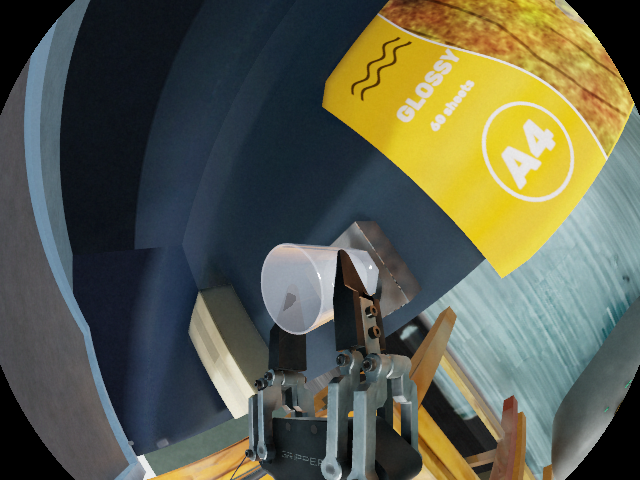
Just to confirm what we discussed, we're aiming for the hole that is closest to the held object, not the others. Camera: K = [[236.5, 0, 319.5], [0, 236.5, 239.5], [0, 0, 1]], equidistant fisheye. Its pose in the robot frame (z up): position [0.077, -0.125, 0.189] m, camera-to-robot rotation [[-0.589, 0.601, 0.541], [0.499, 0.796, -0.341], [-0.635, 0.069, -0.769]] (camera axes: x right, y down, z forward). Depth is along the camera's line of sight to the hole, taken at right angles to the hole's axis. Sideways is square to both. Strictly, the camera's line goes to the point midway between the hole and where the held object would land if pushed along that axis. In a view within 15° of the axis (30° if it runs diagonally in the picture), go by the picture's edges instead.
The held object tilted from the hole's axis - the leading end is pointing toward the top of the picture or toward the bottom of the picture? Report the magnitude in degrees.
4° down
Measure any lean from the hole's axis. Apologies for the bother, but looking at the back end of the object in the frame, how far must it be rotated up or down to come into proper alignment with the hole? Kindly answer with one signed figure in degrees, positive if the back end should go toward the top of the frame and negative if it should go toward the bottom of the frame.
-4°
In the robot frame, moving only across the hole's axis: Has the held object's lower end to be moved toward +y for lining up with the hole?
Yes
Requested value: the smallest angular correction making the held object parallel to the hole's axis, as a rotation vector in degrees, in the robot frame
[-3, 1, 0]
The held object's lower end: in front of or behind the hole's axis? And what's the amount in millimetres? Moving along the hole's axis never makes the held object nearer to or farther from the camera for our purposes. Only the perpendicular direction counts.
6.5 mm in front
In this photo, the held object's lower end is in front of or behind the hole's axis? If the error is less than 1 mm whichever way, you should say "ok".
In front
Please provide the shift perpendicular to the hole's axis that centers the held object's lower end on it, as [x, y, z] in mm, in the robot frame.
[8.2, 7.3, 0.0]
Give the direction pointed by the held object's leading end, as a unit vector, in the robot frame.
[0.02, 0.06, -1.00]
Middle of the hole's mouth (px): (356,287)
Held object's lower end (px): (355,274)
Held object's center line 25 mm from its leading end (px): (336,279)
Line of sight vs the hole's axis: 34°
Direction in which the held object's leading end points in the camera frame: [0.65, -0.01, 0.76]
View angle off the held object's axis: 33°
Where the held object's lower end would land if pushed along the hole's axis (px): (358,274)
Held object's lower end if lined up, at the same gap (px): (353,288)
